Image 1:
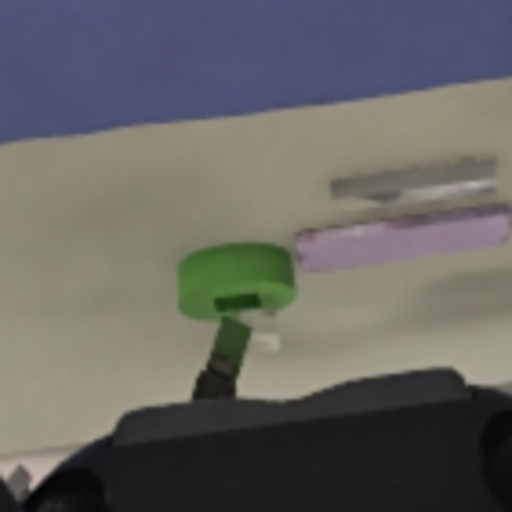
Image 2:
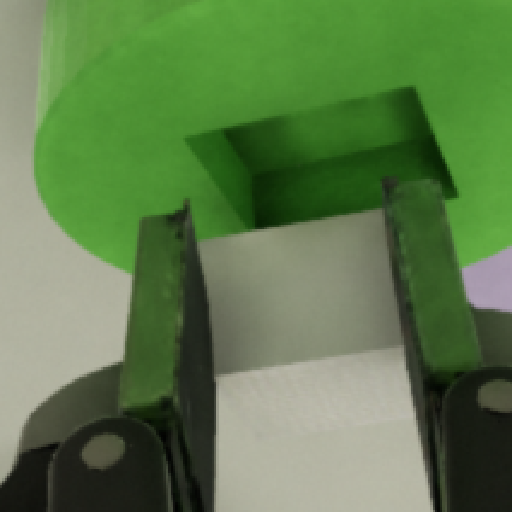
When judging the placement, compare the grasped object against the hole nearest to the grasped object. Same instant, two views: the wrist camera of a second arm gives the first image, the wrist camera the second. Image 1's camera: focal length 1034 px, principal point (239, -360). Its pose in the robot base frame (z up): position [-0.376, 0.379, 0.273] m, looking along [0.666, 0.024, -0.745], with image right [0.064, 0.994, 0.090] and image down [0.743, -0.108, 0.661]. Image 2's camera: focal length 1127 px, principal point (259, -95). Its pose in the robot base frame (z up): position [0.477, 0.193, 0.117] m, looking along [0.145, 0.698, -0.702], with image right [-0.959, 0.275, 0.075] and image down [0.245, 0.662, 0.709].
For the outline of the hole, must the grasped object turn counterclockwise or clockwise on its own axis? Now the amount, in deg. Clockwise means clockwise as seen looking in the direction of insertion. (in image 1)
counterclockwise, 3°

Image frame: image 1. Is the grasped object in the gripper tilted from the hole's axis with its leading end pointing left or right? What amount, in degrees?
left, 1°

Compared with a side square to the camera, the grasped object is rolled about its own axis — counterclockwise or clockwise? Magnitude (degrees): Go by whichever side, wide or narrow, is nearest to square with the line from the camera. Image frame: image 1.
Hard to tell from this view: probably between 31° clockwise and 11° counterclockwise. I'd look again from closer, or from another side.

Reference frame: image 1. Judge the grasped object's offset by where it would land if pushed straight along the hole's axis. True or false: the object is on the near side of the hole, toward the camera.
False

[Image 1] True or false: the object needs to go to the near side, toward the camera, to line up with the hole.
True

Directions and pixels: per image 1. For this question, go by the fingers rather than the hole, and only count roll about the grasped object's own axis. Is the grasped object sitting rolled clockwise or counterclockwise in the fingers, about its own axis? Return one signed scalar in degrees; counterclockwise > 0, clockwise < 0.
+7

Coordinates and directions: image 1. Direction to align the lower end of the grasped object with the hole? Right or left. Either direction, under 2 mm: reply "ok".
left

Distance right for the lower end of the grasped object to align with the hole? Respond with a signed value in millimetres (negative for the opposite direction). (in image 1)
-13

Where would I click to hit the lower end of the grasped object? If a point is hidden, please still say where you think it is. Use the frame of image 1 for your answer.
(256, 315)

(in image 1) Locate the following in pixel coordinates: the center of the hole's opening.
(237, 302)

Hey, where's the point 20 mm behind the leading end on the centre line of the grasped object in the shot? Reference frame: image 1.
(259, 347)

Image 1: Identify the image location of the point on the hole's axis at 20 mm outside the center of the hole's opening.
(240, 333)

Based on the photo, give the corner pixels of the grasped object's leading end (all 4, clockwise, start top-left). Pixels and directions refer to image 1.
(237, 311), (275, 306), (274, 319), (238, 324)

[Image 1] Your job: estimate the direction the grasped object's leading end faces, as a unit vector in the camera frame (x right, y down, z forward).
[-0.11, -0.66, 0.74]

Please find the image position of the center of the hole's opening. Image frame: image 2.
(328, 169)

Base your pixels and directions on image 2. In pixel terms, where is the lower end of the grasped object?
(312, 263)

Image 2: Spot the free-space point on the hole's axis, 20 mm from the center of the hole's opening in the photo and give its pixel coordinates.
(345, 293)

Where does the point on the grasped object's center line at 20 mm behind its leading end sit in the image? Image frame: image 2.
(327, 394)

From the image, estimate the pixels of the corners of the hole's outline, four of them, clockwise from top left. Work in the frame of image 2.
(184, 137), (422, 82), (458, 197), (248, 242)

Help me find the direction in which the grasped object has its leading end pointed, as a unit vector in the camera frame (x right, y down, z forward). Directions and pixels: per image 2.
[-0.07, -0.72, 0.68]

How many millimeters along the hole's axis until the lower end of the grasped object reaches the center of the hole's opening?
8 mm

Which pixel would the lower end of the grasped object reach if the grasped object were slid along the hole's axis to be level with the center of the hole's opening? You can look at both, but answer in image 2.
(306, 217)

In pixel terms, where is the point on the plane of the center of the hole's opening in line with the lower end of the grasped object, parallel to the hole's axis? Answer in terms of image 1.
(255, 303)
